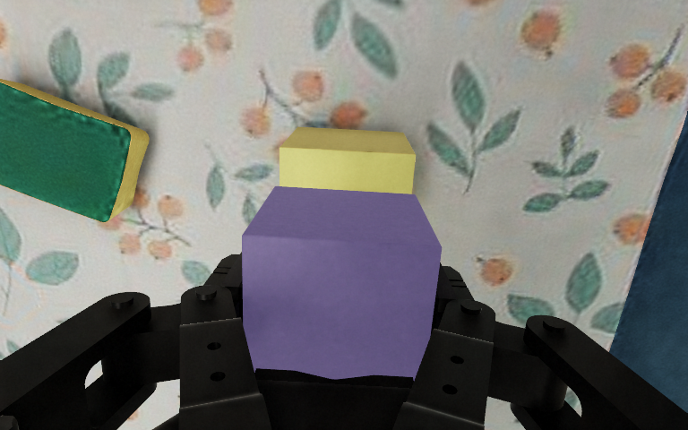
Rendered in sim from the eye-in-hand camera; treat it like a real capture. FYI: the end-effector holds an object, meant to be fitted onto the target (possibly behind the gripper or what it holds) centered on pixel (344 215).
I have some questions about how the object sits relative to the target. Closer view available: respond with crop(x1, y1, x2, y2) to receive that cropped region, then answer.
crop(100, 0, 520, 420)
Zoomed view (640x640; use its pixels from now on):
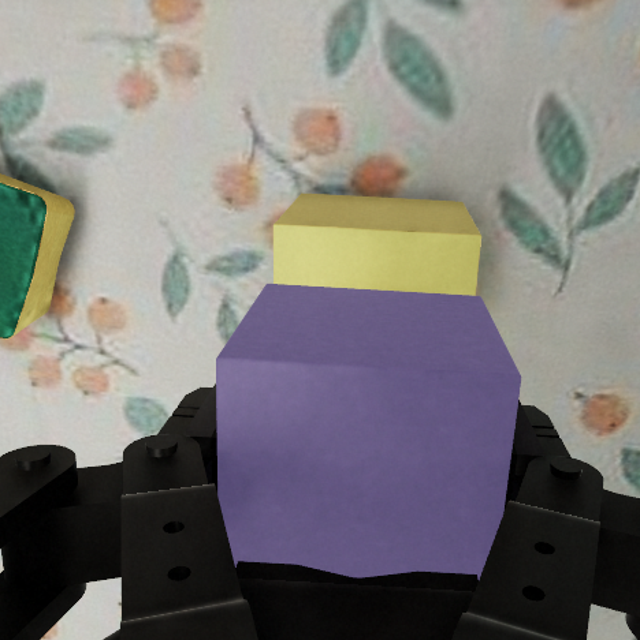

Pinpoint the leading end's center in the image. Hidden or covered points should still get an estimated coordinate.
(367, 388)

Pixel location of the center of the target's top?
(372, 327)

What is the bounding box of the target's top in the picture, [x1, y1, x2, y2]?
[272, 223, 482, 422]

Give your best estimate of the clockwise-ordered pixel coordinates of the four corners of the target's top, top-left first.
(272, 223), (482, 234), (463, 422), (272, 411)

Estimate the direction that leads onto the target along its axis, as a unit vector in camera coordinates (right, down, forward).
[0.04, -0.33, 0.94]

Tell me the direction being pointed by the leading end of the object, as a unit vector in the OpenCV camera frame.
[0.02, -0.31, 0.95]

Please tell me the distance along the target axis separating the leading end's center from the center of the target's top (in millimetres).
75 mm

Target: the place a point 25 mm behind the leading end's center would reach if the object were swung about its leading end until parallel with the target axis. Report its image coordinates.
(362, 438)

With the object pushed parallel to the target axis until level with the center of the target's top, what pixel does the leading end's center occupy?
(376, 298)

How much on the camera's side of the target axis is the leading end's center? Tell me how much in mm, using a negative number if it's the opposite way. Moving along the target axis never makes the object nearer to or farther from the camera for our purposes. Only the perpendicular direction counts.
+11

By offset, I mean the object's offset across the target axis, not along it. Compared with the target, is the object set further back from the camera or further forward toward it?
Further forward

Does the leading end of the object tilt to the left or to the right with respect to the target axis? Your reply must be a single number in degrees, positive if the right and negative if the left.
-1

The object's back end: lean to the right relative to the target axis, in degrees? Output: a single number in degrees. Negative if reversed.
+1

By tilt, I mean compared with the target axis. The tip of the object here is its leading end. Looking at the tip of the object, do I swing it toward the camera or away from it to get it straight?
Toward

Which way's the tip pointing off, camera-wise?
Away from the camera.

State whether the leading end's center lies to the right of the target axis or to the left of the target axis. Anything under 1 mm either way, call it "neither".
neither
